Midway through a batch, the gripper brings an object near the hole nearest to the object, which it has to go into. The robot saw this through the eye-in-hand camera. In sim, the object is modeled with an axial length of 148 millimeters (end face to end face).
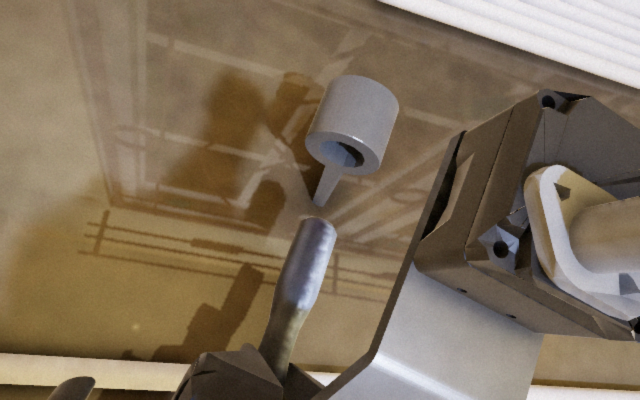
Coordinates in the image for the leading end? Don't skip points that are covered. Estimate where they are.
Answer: (319, 225)
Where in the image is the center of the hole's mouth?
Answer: (341, 154)
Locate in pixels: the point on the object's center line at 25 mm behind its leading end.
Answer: (301, 277)
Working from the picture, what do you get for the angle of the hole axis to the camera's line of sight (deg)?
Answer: 62.5
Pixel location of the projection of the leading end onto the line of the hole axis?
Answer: (316, 221)
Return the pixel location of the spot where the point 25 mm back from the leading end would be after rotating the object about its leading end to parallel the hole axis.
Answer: (298, 280)
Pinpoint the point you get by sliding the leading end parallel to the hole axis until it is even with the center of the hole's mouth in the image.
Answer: (344, 158)
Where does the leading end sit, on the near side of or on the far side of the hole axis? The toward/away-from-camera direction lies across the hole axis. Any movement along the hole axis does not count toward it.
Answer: far side
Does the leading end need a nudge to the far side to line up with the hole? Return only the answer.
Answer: no
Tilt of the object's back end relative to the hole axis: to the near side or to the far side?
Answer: near side
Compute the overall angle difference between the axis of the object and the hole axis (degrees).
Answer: 11.9
